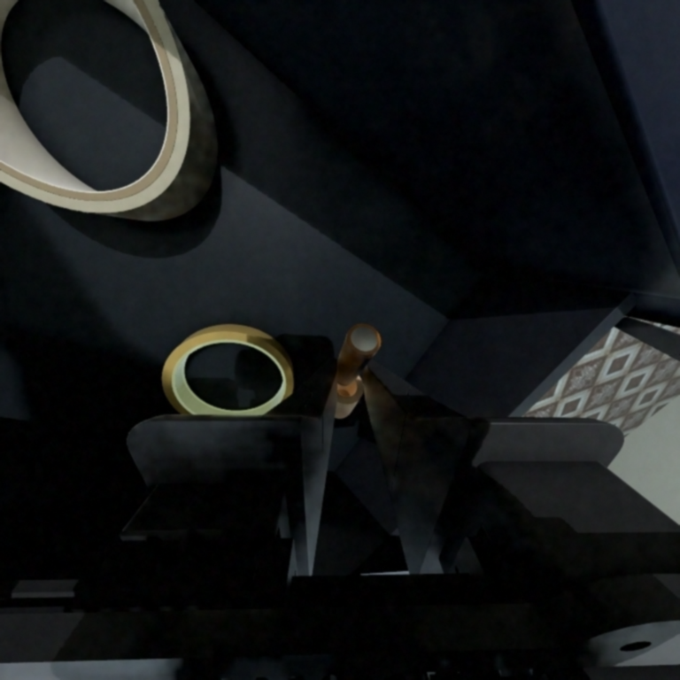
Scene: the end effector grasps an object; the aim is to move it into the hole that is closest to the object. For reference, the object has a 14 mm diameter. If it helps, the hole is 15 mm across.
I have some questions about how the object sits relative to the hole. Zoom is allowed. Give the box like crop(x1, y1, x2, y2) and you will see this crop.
crop(280, 310, 390, 420)
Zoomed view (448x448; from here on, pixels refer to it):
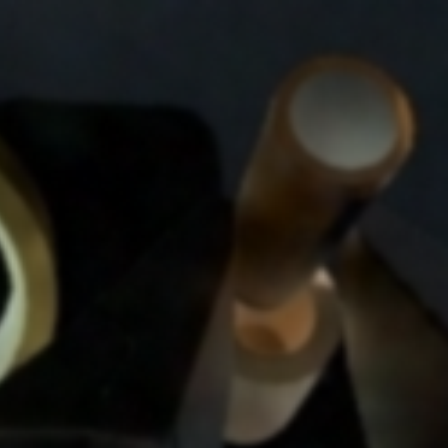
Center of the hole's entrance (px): (271, 311)
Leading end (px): (261, 267)
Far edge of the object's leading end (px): (276, 226)
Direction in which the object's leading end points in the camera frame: [-0.14, 0.44, 0.89]
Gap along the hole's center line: 19.4 mm
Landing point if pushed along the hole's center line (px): (248, 309)
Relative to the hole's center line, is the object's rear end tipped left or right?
Right
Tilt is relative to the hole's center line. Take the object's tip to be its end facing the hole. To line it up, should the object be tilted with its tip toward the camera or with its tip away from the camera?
Tilt it 3° with its tip toward the camera.
